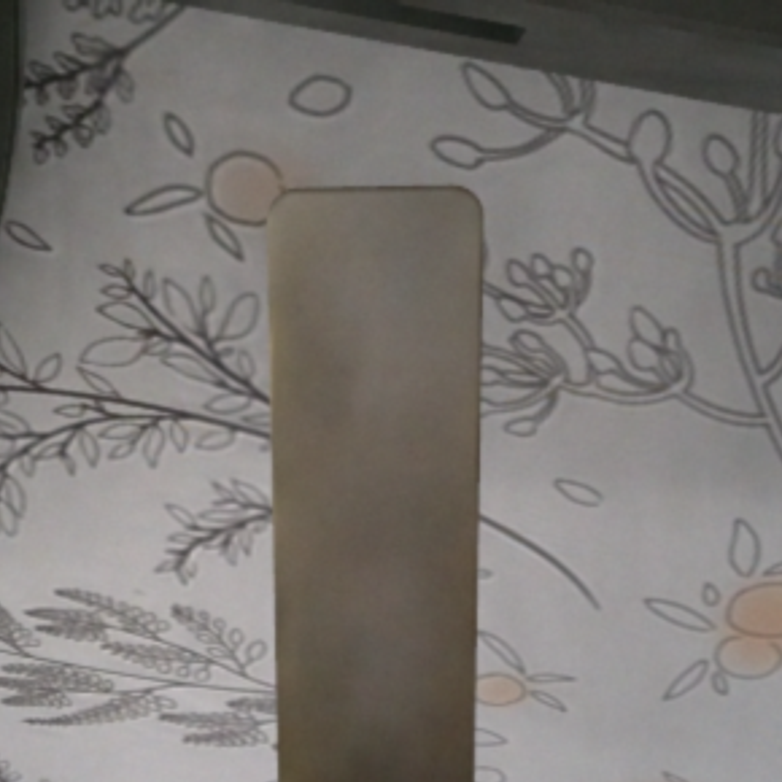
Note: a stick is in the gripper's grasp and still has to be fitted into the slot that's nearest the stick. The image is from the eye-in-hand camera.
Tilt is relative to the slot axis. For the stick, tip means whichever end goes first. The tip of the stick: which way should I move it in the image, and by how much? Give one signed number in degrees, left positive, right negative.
-11°
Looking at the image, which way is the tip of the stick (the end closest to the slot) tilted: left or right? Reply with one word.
left
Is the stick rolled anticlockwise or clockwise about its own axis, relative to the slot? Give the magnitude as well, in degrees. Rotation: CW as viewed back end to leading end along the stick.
2° clockwise
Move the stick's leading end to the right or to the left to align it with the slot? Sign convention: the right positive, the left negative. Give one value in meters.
-0.0008
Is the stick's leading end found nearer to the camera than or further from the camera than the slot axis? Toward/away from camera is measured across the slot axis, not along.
Further
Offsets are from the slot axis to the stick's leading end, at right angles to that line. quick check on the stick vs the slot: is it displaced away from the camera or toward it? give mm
away from the camera, 2.7 mm
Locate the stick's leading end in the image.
[374, 187]
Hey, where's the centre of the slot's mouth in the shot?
[393, 13]
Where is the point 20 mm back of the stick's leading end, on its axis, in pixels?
[374, 495]
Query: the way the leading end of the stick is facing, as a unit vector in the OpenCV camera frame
[-0.02, -0.98, -0.20]
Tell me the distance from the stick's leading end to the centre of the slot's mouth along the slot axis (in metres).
0.0099
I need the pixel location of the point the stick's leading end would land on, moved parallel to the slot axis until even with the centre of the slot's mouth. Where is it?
[405, 25]
